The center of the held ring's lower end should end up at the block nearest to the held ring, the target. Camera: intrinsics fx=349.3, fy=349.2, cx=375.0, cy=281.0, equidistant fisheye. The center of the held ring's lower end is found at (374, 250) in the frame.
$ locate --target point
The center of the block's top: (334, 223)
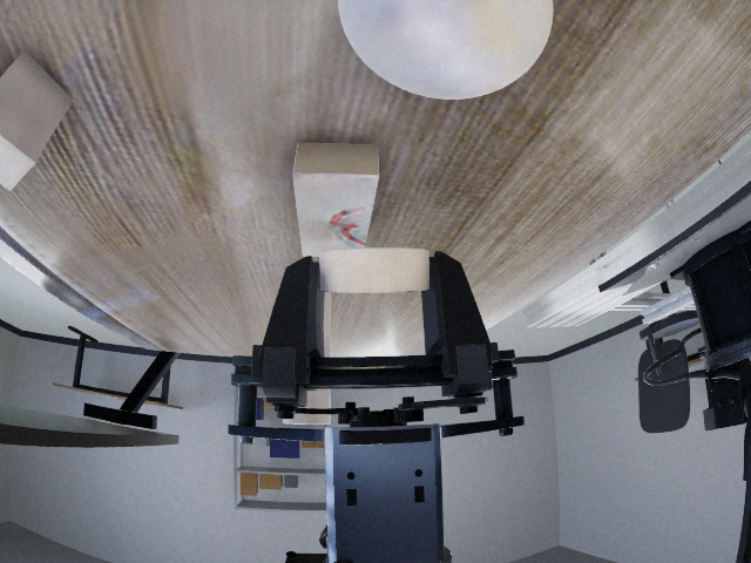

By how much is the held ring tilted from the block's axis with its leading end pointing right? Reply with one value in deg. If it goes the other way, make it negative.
-1
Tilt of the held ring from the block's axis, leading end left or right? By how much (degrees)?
1° left
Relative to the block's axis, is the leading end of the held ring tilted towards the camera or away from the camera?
towards
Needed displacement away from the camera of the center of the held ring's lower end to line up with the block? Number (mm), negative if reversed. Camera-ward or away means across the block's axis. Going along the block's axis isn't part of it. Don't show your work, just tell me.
0.9
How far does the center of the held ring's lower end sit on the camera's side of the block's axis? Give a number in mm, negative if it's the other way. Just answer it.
0.9
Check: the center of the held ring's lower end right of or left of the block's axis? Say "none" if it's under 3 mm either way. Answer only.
right
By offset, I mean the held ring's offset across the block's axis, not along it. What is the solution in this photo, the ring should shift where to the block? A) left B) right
A
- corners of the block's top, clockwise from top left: (291, 173), (380, 176), (363, 258), (302, 257)
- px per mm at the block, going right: 2.5
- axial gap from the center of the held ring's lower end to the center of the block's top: 13.2 mm
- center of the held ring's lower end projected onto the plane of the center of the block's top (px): (373, 222)
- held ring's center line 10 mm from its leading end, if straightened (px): (374, 274)
